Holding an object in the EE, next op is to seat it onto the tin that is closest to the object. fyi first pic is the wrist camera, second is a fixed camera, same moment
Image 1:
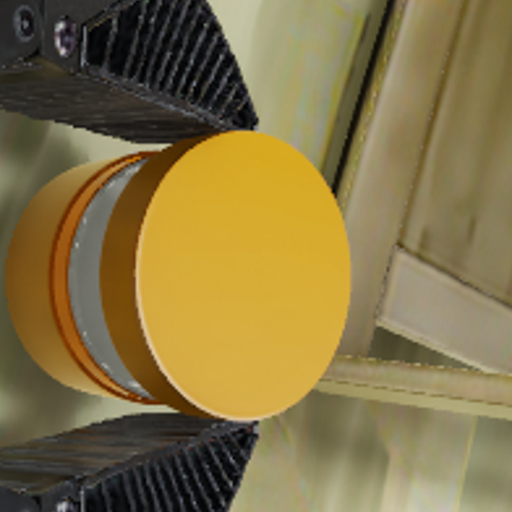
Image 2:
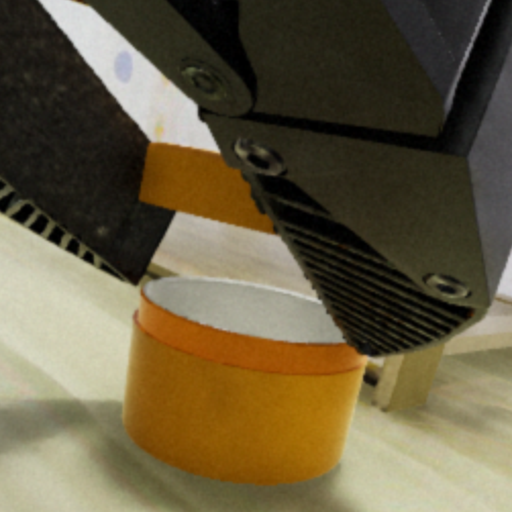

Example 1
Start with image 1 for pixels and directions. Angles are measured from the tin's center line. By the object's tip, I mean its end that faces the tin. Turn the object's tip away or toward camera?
away
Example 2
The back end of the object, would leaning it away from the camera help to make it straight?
No
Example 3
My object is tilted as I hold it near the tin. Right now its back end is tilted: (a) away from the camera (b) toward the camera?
a
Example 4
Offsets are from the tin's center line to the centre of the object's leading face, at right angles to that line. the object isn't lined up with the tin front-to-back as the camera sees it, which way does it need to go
back, away from the camera
